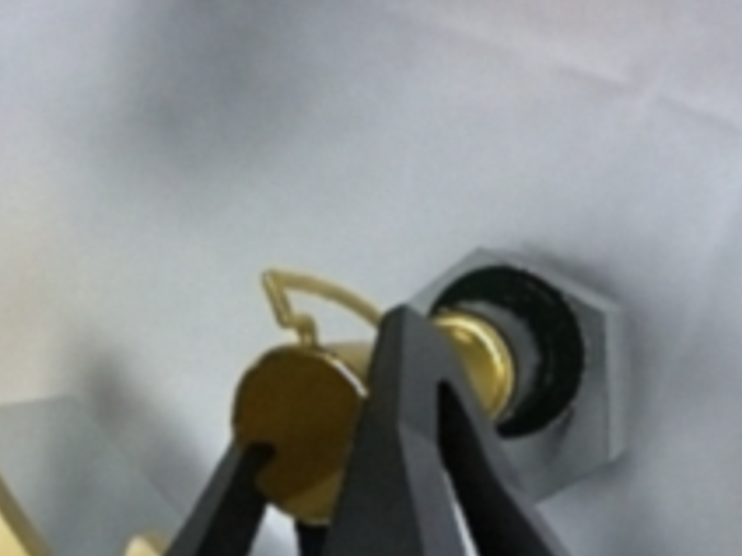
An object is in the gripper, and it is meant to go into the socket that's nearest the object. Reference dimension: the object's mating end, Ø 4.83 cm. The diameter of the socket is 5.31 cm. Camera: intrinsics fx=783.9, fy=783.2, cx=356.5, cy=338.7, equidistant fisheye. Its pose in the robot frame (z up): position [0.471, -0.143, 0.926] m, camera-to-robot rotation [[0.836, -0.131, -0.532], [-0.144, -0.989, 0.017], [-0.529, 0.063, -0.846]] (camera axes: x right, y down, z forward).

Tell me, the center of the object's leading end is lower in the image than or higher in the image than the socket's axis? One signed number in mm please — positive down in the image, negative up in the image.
-9.0
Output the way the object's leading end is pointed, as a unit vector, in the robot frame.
[-0.01, 0.07, -1.00]
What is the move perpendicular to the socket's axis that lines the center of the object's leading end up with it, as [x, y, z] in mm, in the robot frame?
[-9.0, -10.3, 0.0]
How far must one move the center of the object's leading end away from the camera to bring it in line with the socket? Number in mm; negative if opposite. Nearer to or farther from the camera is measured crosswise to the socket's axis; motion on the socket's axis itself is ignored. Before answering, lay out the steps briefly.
Leading end at (501, 353), socket at (486, 390)
Gap along the axis ≈ 6.9 mm
Pushed straight in, it lands at (510, 351)
Its miss has a component of 33.1 px closer to the camera
Scale that way ≈ 3.24 px/mm
Offset = 33.1 / 3.24 = 10.2 mm
Answer: 10.2
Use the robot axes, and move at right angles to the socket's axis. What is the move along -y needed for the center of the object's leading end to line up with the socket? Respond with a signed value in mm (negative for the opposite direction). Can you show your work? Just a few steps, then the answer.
Move down in the image ≈ 9.0 mm, along [0.13, -0.99, 0.00]
Move farther from the camera ≈ 10.2 mm, along [-0.99, -0.13, 0.00]
y: 9.0 × -0.99 + 10.2 × -0.13 = -10.2 mm
Answer: 10.2
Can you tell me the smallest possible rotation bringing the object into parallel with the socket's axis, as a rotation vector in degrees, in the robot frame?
[-4, 0, 0]
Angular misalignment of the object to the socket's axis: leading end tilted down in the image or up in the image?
up
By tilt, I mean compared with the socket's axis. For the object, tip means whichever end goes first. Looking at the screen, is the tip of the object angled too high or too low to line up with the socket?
Too high
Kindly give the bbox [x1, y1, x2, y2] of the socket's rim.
[405, 298, 574, 480]
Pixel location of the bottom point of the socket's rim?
(509, 479)
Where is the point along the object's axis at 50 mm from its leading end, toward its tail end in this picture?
(421, 387)
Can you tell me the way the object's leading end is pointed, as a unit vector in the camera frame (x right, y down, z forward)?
[0.51, -0.13, 0.85]
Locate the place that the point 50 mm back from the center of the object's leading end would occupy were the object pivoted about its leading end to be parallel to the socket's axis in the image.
(417, 371)
